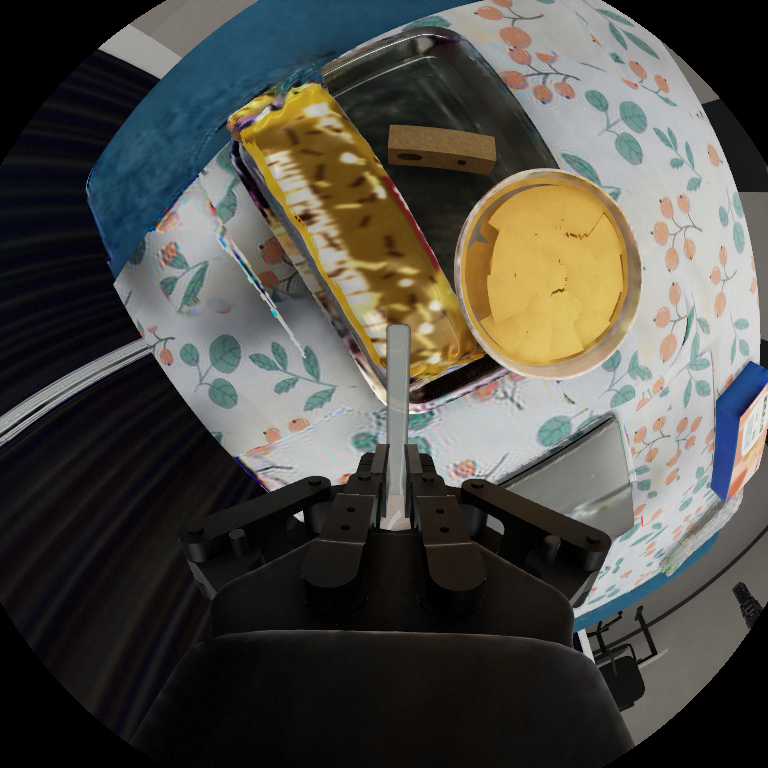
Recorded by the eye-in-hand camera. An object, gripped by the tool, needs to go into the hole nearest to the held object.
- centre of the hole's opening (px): (409, 156)
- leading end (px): (398, 323)
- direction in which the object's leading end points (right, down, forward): [0.01, -1.00, -0.10]
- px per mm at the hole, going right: 1.8
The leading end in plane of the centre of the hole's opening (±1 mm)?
no
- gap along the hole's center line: 10.1 cm
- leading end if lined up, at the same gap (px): (398, 324)
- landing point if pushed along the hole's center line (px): (409, 151)
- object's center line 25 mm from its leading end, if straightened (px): (394, 374)
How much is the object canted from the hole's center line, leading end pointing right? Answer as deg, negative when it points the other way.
-4
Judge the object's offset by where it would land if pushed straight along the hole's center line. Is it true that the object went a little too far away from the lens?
No
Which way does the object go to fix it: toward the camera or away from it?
Away from the camera, 5 mm.
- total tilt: 4 degrees
